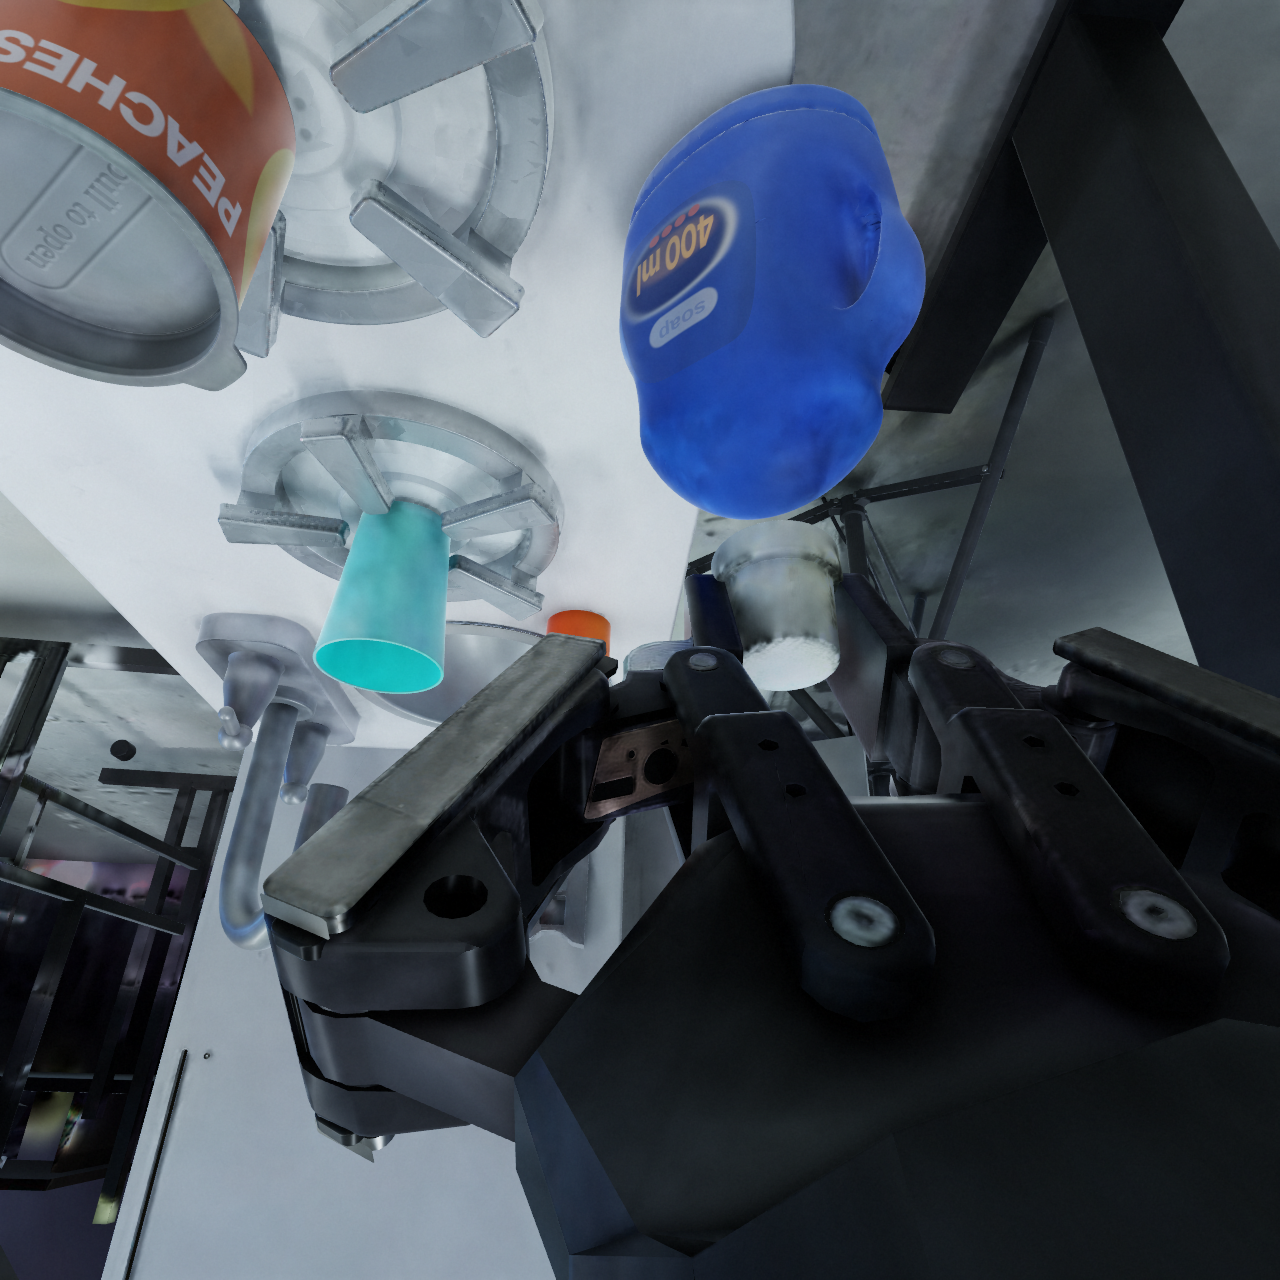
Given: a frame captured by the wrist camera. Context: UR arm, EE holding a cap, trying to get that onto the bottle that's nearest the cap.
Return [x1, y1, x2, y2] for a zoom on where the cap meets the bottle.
[630, 450, 930, 750]
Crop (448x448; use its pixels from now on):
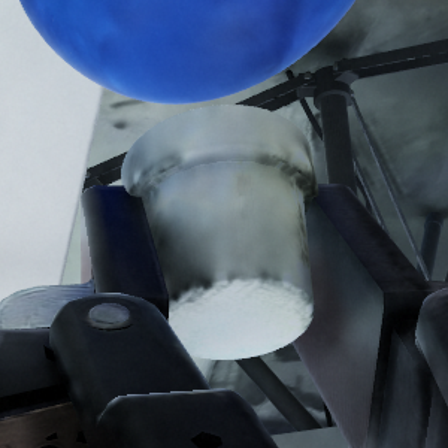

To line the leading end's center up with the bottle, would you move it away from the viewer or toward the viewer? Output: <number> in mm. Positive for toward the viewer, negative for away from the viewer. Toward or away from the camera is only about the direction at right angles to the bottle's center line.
-2

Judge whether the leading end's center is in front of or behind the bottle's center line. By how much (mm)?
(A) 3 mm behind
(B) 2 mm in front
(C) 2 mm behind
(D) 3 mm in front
B

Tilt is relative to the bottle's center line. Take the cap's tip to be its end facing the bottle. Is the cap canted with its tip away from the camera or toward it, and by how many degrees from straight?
Tip away from the camera, 4.9°

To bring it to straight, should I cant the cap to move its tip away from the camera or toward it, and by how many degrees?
Tip toward the camera, 4.9°

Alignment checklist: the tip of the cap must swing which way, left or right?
right

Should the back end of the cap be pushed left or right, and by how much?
Left, 3.0°
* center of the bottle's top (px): (211, 69)
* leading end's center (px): (215, 166)
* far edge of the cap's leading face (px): (219, 221)
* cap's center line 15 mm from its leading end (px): (227, 257)
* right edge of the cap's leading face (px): (311, 154)
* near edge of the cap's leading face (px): (210, 103)
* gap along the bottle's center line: 18 mm
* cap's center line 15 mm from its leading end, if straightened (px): (221, 263)
